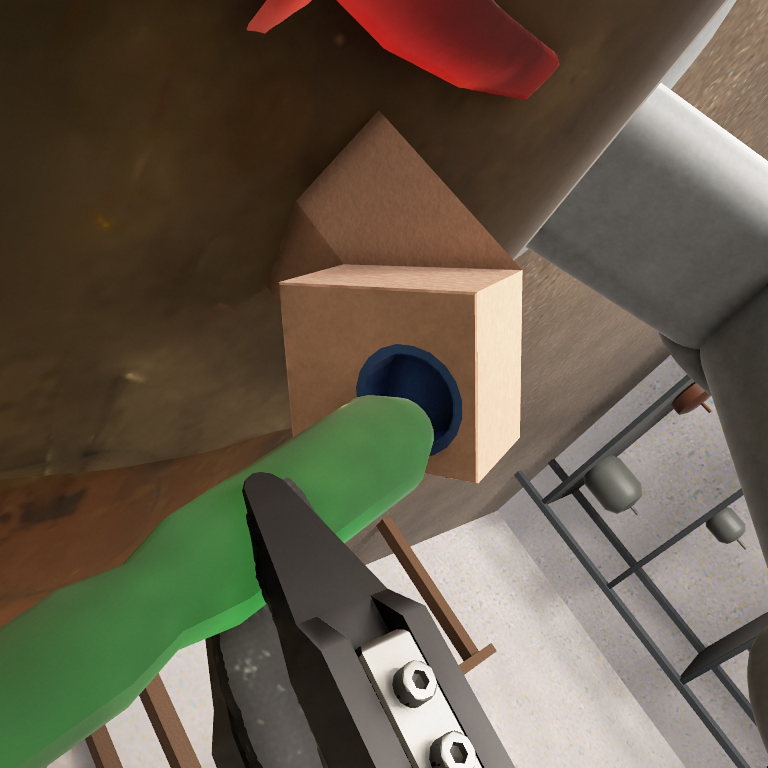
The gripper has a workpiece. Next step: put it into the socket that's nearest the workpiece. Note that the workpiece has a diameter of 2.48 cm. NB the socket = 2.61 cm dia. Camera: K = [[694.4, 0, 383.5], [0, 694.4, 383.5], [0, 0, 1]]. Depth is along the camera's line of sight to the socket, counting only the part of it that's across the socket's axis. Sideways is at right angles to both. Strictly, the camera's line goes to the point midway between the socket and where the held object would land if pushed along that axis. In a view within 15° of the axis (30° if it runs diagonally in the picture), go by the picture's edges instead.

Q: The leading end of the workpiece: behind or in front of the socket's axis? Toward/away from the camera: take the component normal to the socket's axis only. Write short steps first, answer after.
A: Leading end at (405, 428), socket at (407, 402)
Gap along the axis ≈ 13.8 mm
Pushed straight in, it lands at (429, 410)
Its miss has a component of 13.5 px toward the viewer
Scale that way ≈ 3.24 px/mm
Offset = 13.5 / 3.24 = 4.2 mm
Final answer: In front

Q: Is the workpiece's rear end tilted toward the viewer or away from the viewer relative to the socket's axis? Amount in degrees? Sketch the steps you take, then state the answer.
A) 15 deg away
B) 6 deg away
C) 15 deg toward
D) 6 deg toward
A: If it were straight, the workpiece would be seen about 35° from end-on
It's seen about 41° from end-on
Its rear end leans 41 - 35 = 6° away from the viewer, so its leading end points toward the viewer
Final answer: B

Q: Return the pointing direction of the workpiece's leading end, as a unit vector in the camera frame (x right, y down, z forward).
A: [0.56, -0.32, 0.76]

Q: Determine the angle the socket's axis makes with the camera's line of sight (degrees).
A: 33 deg

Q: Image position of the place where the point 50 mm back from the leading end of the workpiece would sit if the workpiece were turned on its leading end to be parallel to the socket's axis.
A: (280, 522)

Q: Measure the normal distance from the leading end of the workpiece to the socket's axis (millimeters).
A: 6.7 mm
